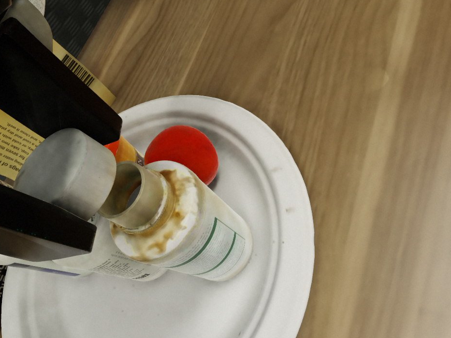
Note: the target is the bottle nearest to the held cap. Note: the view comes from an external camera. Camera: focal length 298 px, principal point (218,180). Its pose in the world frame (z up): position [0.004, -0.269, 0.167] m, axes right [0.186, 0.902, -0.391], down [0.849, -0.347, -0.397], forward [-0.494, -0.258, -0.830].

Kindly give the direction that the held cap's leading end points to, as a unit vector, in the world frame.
[0.08, 0.05, -1.00]

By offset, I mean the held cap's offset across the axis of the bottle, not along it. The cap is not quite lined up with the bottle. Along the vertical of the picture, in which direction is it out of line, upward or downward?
Downward

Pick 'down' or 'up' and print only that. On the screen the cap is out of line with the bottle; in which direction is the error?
down
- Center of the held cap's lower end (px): (80,187)
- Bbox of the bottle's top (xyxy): [92, 160, 143, 218]

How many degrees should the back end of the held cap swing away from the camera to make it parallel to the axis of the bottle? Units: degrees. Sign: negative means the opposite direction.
-5

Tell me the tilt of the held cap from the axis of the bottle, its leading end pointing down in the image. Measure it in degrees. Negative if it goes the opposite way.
+2

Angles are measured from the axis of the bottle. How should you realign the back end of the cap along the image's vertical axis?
Tilt it down
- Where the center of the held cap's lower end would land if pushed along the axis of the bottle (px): (115,204)
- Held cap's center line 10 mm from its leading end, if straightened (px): (51,172)

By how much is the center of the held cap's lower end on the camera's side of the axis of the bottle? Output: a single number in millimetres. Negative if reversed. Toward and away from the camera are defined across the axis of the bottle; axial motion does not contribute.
+3.1

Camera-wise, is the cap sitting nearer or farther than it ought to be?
nearer
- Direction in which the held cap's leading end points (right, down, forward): [0.44, 0.45, 0.78]

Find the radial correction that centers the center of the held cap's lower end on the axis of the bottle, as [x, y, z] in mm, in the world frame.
[-5.8, 1.0, 0.0]
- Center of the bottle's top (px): (117,188)
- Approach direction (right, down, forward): [0.39, 0.40, 0.83]

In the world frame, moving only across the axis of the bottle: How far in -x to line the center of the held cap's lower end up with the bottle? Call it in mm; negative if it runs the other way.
+5.8
